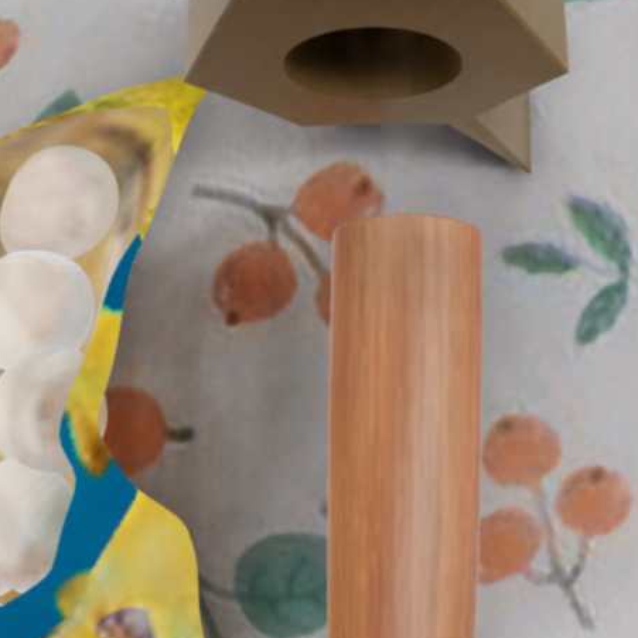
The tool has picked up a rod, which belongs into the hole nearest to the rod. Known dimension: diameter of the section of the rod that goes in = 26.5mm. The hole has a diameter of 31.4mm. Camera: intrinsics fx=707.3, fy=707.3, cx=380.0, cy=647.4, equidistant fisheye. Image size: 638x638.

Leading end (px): (408, 233)
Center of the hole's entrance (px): (373, 66)
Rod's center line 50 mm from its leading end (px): (405, 510)
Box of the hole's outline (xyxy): [283, 27, 462, 99]
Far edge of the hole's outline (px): (375, 99)
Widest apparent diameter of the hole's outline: 179 px
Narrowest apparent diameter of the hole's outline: 72 px
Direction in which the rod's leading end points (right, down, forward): [0.01, -0.95, -0.31]
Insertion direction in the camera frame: [0.00, -0.94, -0.34]
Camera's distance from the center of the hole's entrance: 13.9 cm
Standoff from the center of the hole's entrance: 32.9 mm
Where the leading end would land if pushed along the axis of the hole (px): (407, 72)
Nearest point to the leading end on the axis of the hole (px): (373, 230)
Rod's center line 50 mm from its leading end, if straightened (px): (407, 509)
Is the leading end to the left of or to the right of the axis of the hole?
Right
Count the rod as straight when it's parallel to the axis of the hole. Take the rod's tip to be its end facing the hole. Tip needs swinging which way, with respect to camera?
Toward the camera.
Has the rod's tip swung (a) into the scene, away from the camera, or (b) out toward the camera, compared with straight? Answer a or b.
a
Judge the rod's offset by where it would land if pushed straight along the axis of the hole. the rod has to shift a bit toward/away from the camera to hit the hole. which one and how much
toward, 2.5 mm
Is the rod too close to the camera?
No.
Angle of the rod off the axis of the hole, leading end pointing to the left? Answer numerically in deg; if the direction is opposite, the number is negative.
0
